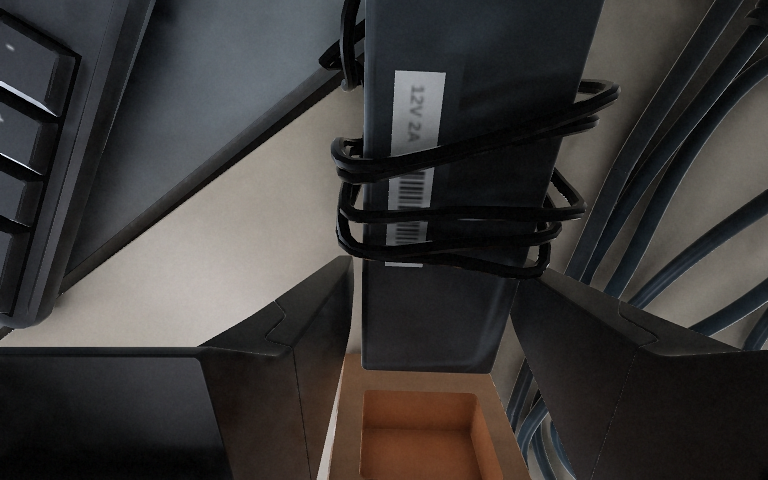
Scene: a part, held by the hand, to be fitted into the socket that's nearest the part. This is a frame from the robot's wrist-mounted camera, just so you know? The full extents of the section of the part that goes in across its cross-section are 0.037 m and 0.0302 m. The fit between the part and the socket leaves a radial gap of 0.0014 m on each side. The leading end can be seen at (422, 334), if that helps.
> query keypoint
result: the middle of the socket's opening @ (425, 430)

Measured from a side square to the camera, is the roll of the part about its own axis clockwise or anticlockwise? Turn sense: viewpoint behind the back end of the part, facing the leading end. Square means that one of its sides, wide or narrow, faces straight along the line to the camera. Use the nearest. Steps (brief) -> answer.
Across its leading end, its midline runs from (363, 332) to (481, 336)
Square to the camera, that would run from (365, 324) to (482, 344)
So it's rolled about 10° anticlockwise
Answer: Anticlockwise
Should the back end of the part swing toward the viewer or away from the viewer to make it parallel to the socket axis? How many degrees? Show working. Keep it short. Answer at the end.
If it were straight, the part would be seen about 56° from end-on
It's seen about 44° from end-on
Its back end leans 56 - 44 = 12° toward the viewer, so its leading end points away from the viewer
Answer: 12° away
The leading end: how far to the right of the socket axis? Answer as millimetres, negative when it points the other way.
-4.1
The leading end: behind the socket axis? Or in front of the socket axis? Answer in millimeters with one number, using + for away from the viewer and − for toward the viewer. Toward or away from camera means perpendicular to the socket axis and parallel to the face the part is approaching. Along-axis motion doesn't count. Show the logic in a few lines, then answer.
Leading end at (422, 334), socket at (425, 430)
Gap along the axis ≈ 27.4 mm
Pushed straight in, it lands at (415, 402)
Its miss has a component of 25.2 px away from the viewer
Scale that way ≈ 2.4 px/mm
Offset = 25.2 / 2.4 = 10.5 mm
Answer: 10.5
